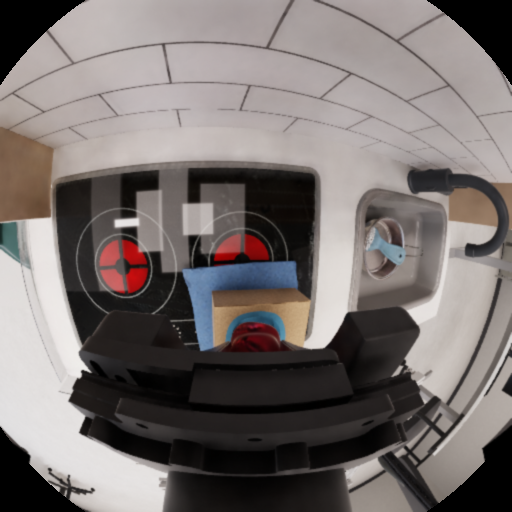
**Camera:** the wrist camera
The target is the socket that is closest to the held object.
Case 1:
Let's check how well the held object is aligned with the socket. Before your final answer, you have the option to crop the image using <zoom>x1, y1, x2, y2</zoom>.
<zoom>200, 290, 300, 390</zoom>
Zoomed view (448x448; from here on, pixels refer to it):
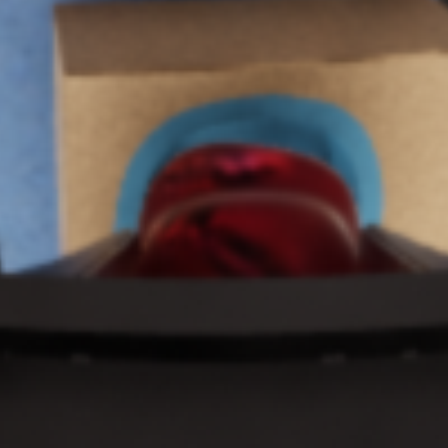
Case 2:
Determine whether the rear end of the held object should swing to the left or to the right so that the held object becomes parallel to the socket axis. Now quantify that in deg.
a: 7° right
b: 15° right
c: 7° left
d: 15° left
b
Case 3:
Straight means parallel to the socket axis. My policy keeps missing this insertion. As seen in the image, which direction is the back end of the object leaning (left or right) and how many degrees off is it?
Left, 15 degrees
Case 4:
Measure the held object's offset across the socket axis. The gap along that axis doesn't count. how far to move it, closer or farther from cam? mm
farther, 3.7 mm
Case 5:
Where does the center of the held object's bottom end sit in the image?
(245, 220)
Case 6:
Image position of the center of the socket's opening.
(251, 216)
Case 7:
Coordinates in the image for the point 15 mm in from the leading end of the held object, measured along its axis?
(246, 274)
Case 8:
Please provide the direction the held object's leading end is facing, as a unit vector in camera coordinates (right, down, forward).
[-0.01, -0.29, 0.96]
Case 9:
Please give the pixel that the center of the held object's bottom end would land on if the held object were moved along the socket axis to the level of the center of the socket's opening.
(238, 205)
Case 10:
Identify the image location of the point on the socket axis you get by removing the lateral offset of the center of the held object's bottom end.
(258, 232)
